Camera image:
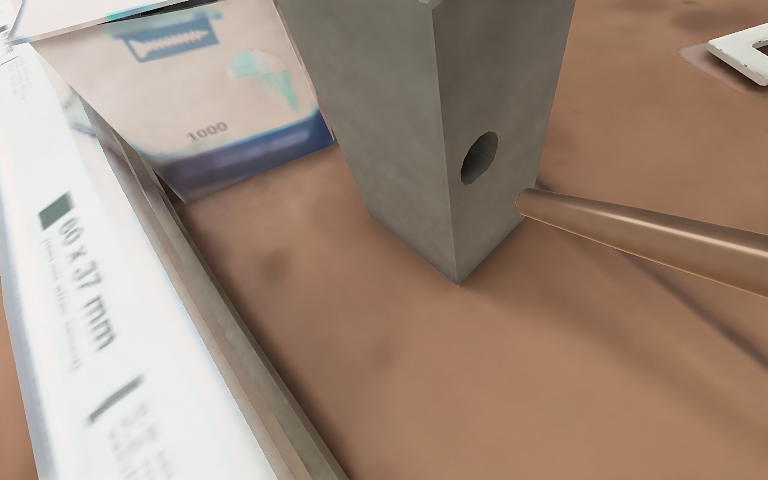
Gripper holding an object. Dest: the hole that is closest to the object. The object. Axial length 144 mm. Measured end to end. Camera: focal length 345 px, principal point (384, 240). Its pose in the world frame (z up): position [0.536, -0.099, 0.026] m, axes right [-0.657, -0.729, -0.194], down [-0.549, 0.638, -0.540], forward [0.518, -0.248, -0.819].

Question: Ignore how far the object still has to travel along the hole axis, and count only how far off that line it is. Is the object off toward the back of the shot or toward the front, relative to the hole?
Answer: Toward the back
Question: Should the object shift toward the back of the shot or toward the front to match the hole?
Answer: Toward the front
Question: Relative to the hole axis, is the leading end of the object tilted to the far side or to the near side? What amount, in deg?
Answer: 13° to the far side
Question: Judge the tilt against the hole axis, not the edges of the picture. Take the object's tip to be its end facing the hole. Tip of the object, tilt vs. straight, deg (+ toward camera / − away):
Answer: -13°
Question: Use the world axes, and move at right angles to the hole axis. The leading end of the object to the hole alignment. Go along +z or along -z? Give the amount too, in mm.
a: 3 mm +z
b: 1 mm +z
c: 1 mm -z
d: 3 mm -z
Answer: a
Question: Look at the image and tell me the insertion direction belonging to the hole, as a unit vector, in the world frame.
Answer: [1.00, 0.00, 0.00]
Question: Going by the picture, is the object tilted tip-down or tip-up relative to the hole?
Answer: tip-down
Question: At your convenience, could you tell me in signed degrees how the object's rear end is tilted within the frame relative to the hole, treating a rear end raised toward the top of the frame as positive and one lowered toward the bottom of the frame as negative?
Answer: +13°
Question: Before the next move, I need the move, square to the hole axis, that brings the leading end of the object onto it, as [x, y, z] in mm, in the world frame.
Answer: [0.0, -2.2, 2.8]
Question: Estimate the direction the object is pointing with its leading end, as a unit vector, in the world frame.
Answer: [0.95, 0.05, -0.31]
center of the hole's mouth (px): (480, 158)
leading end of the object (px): (519, 199)
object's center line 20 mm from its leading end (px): (623, 227)
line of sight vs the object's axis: 60°
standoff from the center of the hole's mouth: 12 mm
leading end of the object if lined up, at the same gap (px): (527, 184)
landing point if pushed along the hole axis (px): (473, 173)
